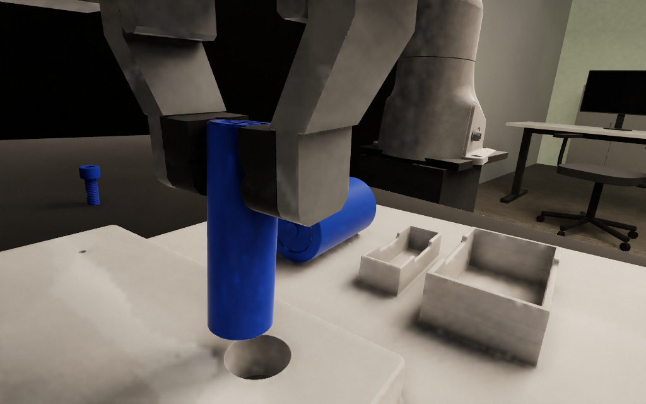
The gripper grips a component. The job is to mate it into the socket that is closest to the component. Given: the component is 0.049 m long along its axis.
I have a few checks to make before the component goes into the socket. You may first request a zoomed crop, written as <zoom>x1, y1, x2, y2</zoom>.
<zoom>70, 104, 370, 404</zoom>
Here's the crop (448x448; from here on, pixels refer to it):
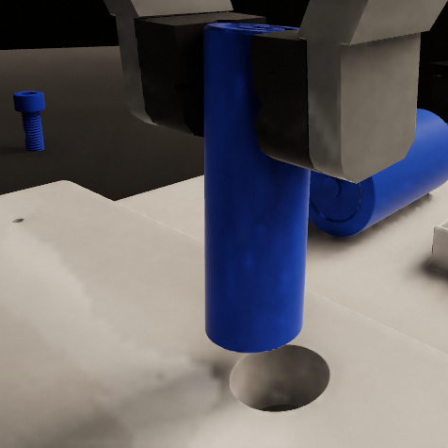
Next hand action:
Move the component 4.3 mm right and 1.2 mm closer to the camera. Then slide it straight in.
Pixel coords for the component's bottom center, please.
[254, 325]
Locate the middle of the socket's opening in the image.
[280, 374]
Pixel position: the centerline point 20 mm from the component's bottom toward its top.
[257, 214]
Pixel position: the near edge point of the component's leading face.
[253, 355]
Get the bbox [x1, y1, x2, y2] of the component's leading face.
[204, 300, 302, 355]
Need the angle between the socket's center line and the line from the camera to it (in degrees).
51
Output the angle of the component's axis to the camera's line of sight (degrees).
57
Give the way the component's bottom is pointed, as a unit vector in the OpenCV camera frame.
[-0.08, 0.96, 0.26]
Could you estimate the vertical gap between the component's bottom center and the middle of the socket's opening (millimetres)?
9.3
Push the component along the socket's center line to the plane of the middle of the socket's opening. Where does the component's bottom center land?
[255, 372]
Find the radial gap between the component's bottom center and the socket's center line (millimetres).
4.5
